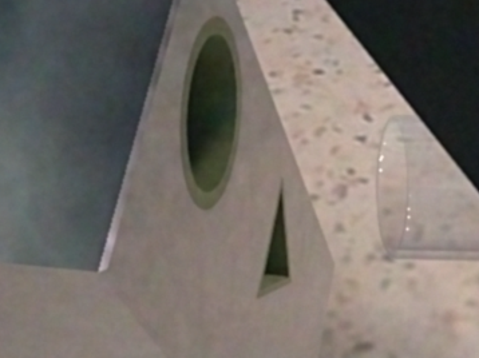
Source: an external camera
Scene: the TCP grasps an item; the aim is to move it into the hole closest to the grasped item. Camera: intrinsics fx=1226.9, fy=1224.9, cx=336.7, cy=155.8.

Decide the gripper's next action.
Tilt the item's back end 4 degrees down in the image and 4 degrees away from the camera, pivoting on its leading end. Shift the item 6.3 mm up in the image and 7.0 mm away from the camera. Then push it straight in.
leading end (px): (392, 186)
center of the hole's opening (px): (213, 113)
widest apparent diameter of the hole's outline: 159 px
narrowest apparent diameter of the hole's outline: 50 px
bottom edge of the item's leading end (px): (392, 259)
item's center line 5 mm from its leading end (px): (441, 187)
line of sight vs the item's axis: 77 degrees
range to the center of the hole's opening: 13.5 cm
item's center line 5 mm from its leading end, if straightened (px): (442, 190)
